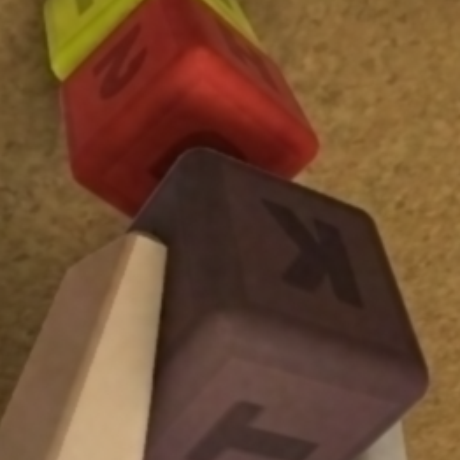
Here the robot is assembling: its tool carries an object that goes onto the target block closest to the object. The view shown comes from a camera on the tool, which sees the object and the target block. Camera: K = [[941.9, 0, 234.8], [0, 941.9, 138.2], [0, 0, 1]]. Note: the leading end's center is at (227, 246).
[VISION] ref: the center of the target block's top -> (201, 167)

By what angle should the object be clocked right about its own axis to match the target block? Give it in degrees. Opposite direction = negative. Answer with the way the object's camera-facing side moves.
+15
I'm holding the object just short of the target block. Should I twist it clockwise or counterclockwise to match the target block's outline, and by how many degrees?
Clockwise, 15 degrees.
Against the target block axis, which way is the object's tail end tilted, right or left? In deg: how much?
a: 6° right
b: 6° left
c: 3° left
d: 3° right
b
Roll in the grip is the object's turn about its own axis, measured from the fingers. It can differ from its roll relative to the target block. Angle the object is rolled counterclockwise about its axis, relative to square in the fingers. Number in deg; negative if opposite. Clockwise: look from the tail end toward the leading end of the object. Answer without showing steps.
+6
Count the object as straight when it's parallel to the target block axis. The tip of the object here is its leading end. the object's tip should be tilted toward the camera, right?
no
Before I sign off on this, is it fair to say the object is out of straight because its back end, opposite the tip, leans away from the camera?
Yes
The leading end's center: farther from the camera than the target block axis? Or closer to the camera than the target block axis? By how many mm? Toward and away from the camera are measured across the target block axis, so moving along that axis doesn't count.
Closer, 1.6 mm
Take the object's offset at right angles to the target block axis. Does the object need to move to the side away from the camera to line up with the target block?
Yes
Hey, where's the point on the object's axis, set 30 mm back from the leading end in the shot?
(257, 409)
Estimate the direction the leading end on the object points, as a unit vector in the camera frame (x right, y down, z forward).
[-0.14, -0.63, 0.77]
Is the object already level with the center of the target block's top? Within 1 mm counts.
No
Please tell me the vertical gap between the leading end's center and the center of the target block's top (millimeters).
23.9 mm
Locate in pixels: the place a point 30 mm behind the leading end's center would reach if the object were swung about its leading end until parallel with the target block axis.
(277, 390)
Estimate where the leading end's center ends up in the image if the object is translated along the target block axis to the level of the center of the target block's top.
(197, 161)
